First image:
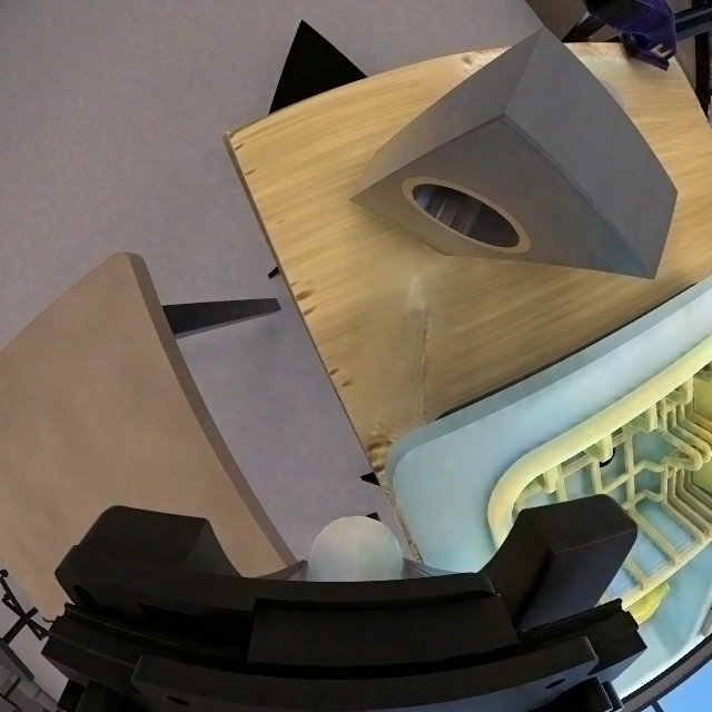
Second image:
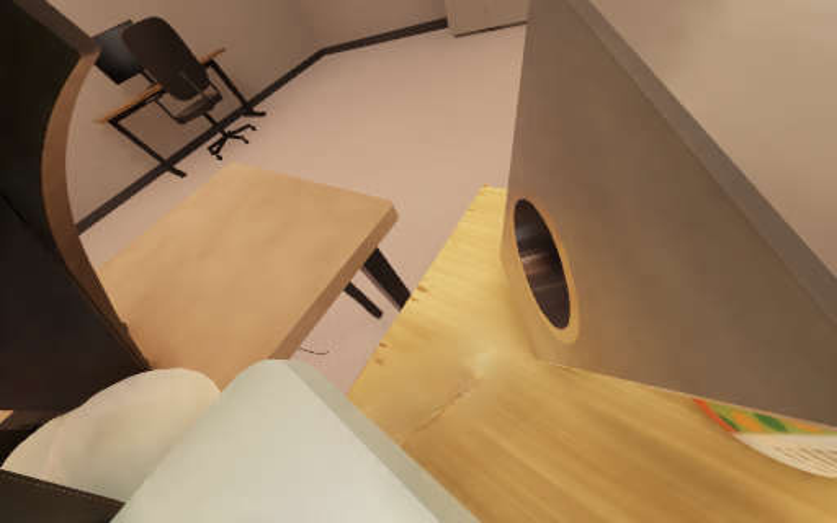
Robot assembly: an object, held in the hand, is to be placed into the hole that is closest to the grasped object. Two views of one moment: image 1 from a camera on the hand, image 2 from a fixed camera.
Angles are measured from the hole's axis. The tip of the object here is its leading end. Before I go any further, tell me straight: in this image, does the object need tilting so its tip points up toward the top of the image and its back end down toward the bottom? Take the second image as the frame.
No
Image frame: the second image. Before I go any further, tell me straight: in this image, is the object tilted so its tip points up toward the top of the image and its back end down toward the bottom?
Yes
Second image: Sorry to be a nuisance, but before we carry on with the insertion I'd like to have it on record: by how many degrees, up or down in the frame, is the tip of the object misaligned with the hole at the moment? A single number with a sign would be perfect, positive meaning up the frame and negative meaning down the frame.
+24°
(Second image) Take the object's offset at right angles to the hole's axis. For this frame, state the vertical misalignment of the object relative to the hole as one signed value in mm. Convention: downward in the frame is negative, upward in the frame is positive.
-15.8 mm
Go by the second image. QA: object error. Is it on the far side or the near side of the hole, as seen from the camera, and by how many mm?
Near side, 11.5 mm
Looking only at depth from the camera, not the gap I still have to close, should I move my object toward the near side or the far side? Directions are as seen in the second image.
Toward the far side.
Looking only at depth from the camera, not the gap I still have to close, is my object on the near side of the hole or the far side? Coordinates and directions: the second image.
It's on the near side.
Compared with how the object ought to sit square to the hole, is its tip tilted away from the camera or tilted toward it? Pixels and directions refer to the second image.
Away from the camera
